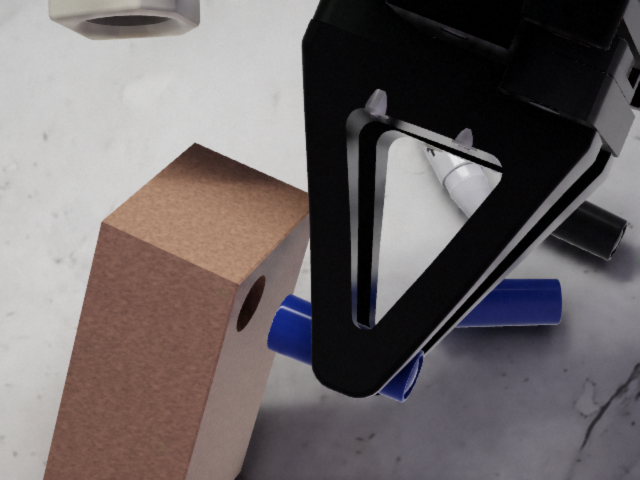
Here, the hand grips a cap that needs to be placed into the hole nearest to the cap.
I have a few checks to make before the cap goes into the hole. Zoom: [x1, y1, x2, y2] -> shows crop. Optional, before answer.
[200, 160, 520, 480]
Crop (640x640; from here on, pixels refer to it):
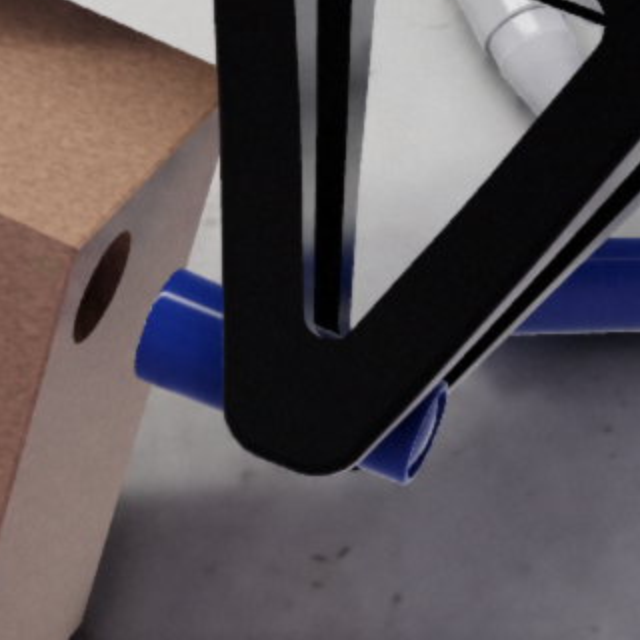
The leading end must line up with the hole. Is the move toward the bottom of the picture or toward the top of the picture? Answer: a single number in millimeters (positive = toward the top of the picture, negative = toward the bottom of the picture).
1.0
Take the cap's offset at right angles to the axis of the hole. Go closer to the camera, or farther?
Farther.
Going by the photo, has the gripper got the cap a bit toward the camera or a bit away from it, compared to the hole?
A bit toward the camera, 1.6 mm.
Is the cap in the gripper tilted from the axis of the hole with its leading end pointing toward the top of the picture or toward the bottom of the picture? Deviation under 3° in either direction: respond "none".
none
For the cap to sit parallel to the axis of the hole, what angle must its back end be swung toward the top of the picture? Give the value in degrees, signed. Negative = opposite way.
-2.1
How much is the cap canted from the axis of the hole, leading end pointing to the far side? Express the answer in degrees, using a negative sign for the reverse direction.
1.7
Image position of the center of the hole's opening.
[102, 287]
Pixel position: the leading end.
[160, 323]
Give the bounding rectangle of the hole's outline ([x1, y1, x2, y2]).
[73, 230, 131, 343]
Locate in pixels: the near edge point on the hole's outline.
[89, 281]
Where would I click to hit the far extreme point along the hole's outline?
[114, 293]
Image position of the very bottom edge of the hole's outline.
[76, 343]
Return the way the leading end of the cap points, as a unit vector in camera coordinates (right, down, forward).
[-0.90, -0.36, 0.24]
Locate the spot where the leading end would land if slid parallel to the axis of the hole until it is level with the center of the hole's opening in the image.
[95, 293]
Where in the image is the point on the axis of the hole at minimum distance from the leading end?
[166, 316]
